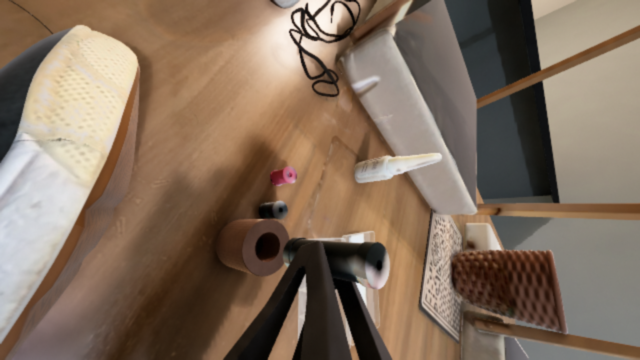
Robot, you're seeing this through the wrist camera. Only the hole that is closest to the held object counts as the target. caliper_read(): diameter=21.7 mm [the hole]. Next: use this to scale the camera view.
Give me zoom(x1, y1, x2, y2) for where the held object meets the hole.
zoom(220, 120, 440, 340)
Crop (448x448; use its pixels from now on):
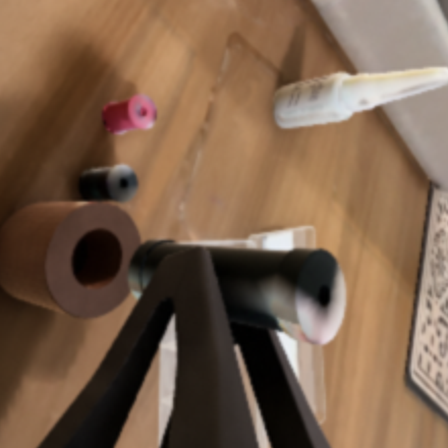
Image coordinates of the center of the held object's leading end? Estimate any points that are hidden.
(152, 271)
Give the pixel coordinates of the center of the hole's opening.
(98, 258)
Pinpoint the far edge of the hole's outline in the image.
(121, 261)
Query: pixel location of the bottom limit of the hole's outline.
(91, 289)
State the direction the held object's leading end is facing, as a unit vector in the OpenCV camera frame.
[-0.70, 0.14, 0.70]
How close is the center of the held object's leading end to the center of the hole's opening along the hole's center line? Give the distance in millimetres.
33.6 mm
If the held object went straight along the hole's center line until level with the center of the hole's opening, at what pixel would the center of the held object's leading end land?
(96, 262)
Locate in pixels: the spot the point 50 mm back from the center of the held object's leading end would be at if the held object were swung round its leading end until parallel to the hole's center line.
(280, 290)
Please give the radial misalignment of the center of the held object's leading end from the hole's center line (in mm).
1.7 mm
